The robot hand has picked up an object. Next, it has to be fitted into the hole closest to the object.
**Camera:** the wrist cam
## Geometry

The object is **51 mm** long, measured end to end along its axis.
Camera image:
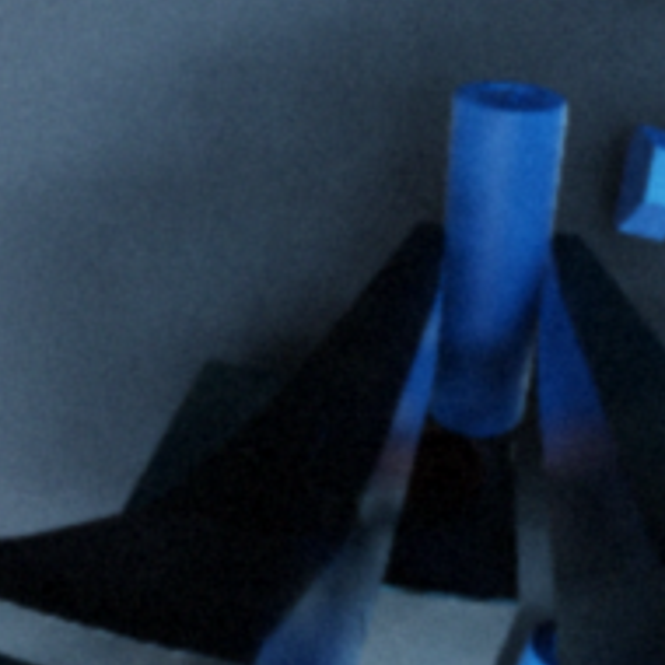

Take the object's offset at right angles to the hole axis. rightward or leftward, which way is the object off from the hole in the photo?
rightward

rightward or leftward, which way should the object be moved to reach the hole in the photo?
leftward

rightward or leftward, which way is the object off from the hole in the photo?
rightward

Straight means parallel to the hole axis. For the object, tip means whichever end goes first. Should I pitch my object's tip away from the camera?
No.

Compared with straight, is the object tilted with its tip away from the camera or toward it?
It's tilted with its tip away from the camera.

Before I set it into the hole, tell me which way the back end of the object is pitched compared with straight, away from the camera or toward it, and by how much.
Toward the camera by 1.9°

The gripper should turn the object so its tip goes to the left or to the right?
So the tip goes to the left.

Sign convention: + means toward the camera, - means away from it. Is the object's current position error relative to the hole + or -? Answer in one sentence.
The error is +.

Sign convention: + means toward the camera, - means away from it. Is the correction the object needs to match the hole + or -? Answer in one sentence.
The correction is -.

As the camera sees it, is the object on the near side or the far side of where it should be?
the near side
